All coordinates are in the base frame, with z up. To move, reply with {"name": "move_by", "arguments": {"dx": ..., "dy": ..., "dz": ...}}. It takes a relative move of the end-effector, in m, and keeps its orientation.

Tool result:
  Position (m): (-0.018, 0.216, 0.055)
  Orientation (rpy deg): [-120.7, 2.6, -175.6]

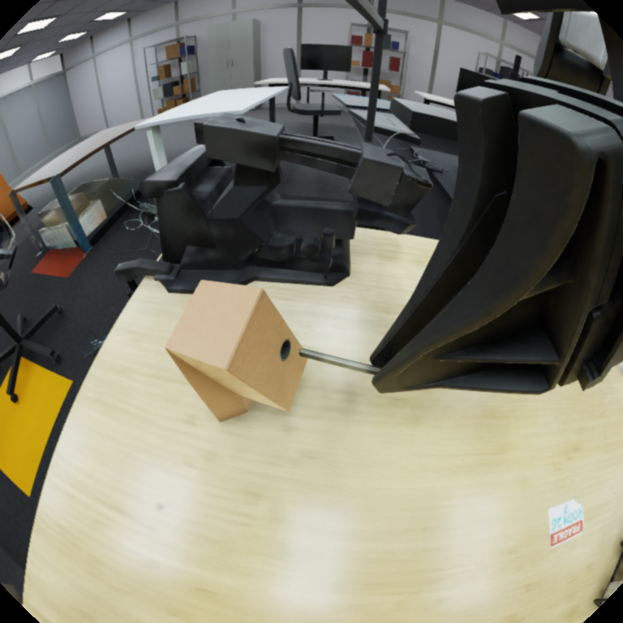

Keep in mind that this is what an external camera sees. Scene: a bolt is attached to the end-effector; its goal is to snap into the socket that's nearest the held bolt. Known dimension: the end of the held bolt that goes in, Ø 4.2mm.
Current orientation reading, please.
[-120.7, 2.6, -175.6]
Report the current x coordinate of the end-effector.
-0.018
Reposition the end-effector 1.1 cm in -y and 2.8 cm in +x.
{"name": "move_by", "arguments": {"dx": 0.028, "dy": -0.011, "dz": 0.000}}
